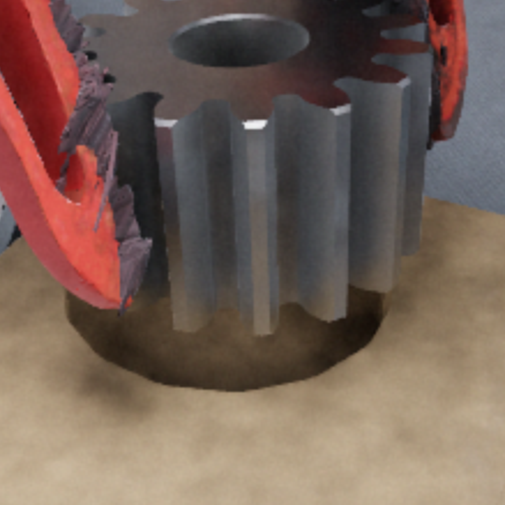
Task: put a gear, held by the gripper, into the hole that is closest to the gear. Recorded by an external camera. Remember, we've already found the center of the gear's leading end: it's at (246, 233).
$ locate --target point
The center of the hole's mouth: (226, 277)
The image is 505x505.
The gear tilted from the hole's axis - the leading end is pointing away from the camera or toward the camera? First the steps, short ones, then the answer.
If it were straight, the gear would be seen about 55° from end-on
It's seen about 58° from end-on
Its upper end leans 58 - 55 = 3° away from the camera, so its leading end points toward the camera
So: Toward
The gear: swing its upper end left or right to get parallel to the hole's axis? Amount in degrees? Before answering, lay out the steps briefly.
Leading end at (246, 233)
20 mm back along its center line: (240, 84)
If it were straight, that would be at (248, 88)
The difference has a component of 7.9 px left
At about 8.85 px/mm, that's 7.9 / 8.85 = 0.9 mm
Its upper end leans asin(0.9 / 20) = 3° that way, so its leading end points right
So: 3° right
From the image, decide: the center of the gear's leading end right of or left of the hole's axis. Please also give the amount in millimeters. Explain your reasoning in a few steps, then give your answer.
Leading end at (246, 233), hole at (226, 277)
Gap along the axis ≈ 9.8 mm
Pushed straight in, it lands at (246, 295)
Its miss has a component of 19.5 px right
Scale that way ≈ 7.59 px/mm
Offset = 19.5 / 7.59 = 2.6 mm
So: 2.6 mm right
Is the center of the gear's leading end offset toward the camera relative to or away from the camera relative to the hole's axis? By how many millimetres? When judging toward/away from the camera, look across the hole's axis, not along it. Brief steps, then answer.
Leading end at (246, 233), hole at (226, 277)
Gap along the axis ≈ 9.8 mm
Pushed straight in, it lands at (246, 295)
Its miss has a component of 17.9 px toward the camera
Scale that way ≈ 4.66 px/mm
Offset = 17.9 / 4.66 = 3.8 mm
So: 3.8 mm toward
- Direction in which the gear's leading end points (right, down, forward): [0.06, 0.82, 0.56]
